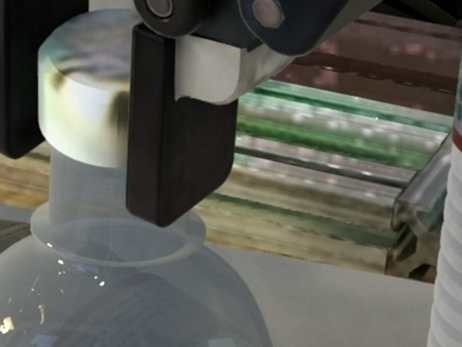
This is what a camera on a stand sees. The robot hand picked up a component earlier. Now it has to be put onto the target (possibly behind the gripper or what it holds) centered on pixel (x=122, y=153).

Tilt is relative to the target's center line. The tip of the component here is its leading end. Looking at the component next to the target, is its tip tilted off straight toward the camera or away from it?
Its tip is tilted off away from the camera.
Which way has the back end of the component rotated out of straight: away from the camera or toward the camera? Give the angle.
Toward the camera, 15°
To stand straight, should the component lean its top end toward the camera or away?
away
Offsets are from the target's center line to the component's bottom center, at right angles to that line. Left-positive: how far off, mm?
0.7 mm
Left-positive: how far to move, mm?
-0.7 mm
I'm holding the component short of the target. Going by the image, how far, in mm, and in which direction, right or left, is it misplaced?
0.7 mm, left
